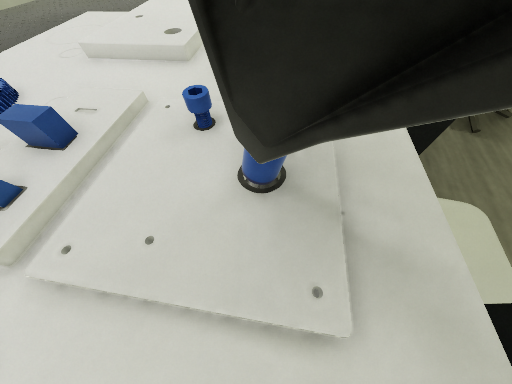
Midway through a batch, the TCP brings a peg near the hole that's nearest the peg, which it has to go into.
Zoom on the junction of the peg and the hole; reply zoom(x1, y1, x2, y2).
zoom(220, 130, 320, 230)
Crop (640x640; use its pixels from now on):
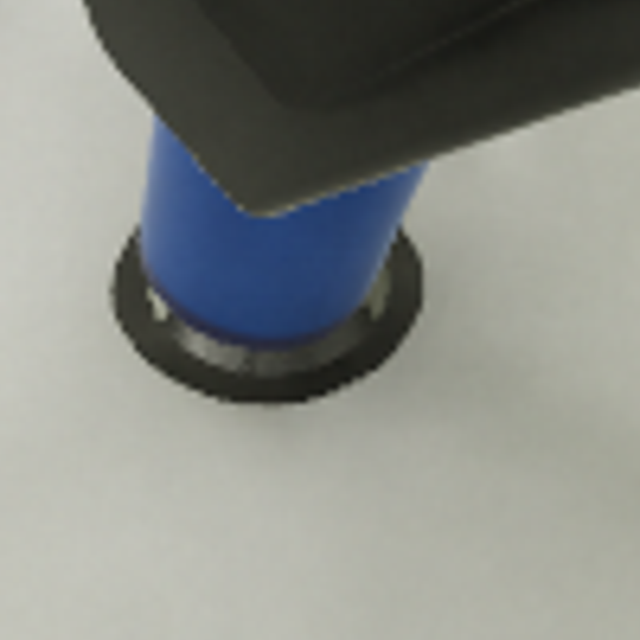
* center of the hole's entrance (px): [268, 275]
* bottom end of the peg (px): [257, 248]
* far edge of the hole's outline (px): [267, 186]
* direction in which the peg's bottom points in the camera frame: [-0.14, 0.43, 0.89]
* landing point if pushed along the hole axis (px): [257, 291]

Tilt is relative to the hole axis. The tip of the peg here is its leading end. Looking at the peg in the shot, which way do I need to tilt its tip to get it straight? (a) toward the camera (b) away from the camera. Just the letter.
a

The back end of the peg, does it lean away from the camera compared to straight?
No

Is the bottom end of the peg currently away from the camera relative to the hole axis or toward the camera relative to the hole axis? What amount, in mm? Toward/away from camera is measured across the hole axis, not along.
toward, 1.5 mm

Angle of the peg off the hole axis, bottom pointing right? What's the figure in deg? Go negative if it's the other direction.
-10
